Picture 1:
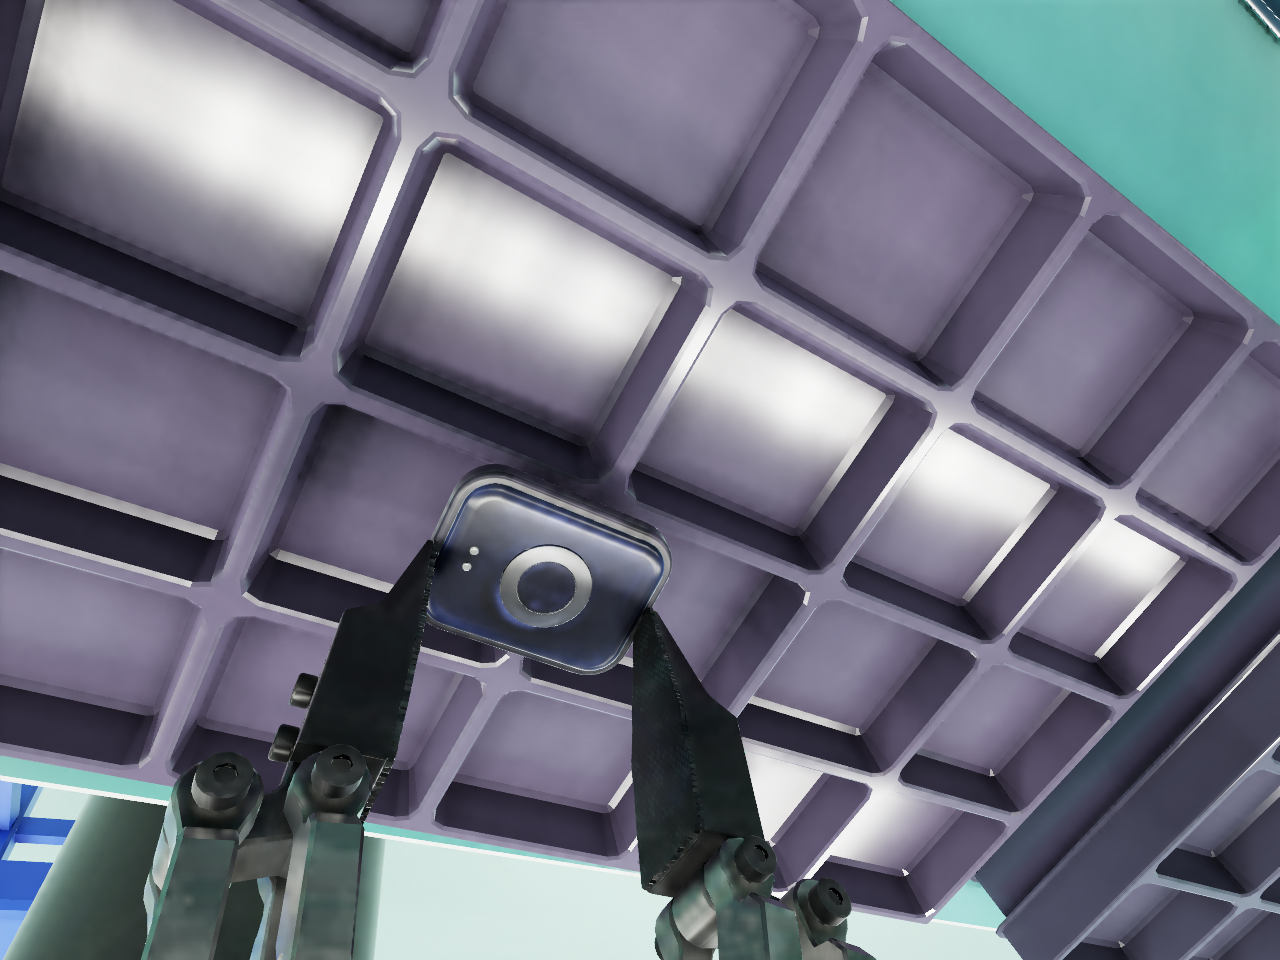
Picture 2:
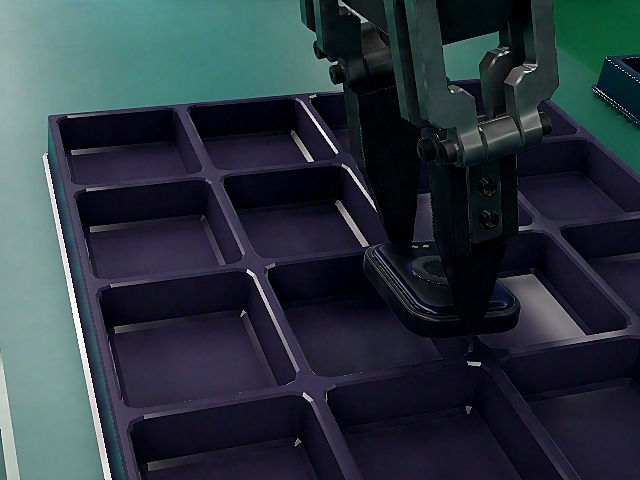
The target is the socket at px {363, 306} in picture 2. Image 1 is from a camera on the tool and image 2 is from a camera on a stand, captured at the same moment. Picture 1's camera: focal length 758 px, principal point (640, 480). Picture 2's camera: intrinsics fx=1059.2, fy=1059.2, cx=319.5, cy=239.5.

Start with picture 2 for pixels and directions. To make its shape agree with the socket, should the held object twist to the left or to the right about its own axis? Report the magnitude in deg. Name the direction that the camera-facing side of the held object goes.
left, 1°
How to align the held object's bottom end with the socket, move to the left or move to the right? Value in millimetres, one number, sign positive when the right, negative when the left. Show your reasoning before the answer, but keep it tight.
Leading end at (437, 297), socket at (363, 306)
Gap along the axis ≈ 17.0 mm
Pushed straight in, it lands at (432, 339)
Its miss has a component of 71.5 px to the right
Scale that way ≈ 2.93 px/mm
Offset = 71.5 / 2.93 = 24.4 mm
Final answer: -24.4
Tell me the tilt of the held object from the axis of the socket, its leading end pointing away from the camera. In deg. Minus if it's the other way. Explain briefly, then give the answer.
Leading end at (437, 297)
10 mm back along its center line: (441, 270)
If it were straight, that would be at (440, 271)
The difference has a component of 1.6 px further from the camera
At about 1.67 px/mm, that's 1.6 / 1.67 = 1.0 mm
Its rear end leans asin(1.0 / 10) = 6° that way, so its leading end points nearer to the camera
Final answer: -6
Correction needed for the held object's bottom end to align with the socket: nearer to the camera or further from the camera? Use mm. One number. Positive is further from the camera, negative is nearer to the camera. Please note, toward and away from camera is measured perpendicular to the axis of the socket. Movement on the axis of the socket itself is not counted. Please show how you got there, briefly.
Picture 2: leading end at (437, 297), socket at (363, 306)
Picture 1: leading end at (543, 565), socket at (419, 549)
Let g be the gap along the axis, d the offset away from picture 2's camera, and s the offset to the right in picture 2
s ≈ 24.4 mm
In picture 2 it looks 4.9 mm out along the axis: 0.82 g + 0.57 d - 0.02 s = 4.9
In picture 1 it looks 2.2 mm out along the axis: 0.53 g - 0.58 d - 0.63 s = 2.2
Solving: g = 16.9 mm, d = -14.9 mm
Final answer: +14.9
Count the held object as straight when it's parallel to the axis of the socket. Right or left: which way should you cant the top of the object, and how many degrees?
Left, 2 degrees
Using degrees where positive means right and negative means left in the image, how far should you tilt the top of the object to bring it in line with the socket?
-2°
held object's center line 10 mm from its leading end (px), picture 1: (546, 586)
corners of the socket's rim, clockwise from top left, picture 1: (318, 393), (596, 503), (499, 672), (233, 597)
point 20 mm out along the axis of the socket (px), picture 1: (415, 597)
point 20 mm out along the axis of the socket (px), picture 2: (367, 258)
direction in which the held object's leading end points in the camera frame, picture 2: [-0.10, 0.89, 0.44]
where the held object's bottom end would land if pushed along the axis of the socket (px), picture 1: (536, 528)
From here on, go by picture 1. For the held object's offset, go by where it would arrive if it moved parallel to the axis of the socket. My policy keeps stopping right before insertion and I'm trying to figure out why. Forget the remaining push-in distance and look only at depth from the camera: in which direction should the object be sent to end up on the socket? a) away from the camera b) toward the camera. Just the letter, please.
a
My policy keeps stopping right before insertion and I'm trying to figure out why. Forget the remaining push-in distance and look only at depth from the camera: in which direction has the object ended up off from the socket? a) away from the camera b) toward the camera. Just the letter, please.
b
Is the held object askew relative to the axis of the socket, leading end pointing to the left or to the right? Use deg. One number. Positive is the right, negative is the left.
+2
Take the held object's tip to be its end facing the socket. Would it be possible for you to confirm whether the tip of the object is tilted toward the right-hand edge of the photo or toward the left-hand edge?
It is tilted toward the right-hand edge.
